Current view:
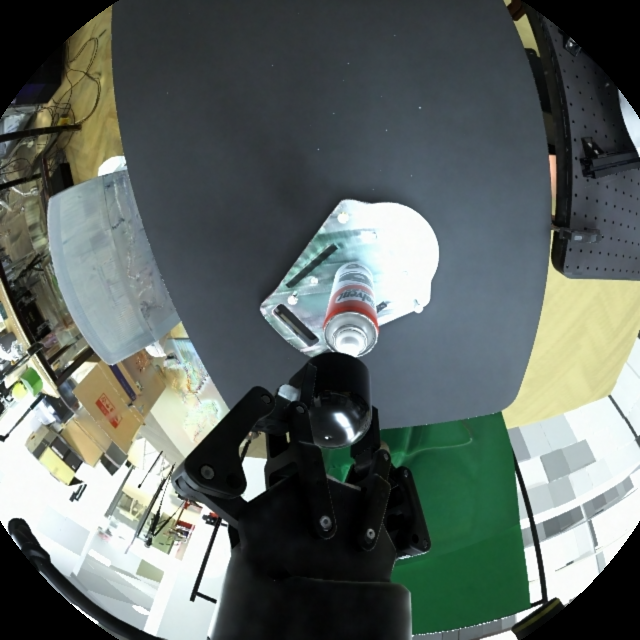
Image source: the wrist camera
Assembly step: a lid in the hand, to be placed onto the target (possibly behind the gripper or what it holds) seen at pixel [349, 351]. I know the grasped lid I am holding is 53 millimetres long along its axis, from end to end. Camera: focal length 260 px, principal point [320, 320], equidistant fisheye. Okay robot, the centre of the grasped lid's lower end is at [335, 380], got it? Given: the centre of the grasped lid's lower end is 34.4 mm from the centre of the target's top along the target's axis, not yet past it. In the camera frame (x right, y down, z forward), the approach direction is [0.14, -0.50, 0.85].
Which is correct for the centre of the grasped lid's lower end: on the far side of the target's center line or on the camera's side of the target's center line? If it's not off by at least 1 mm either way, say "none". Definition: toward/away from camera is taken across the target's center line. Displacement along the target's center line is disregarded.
Far side
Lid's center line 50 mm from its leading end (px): [329, 434]
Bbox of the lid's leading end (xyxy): [300, 351, 370, 404]
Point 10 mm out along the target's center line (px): [348, 358]
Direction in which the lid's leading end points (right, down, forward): [0.12, -0.48, 0.87]
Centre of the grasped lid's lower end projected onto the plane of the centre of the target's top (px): [339, 352]
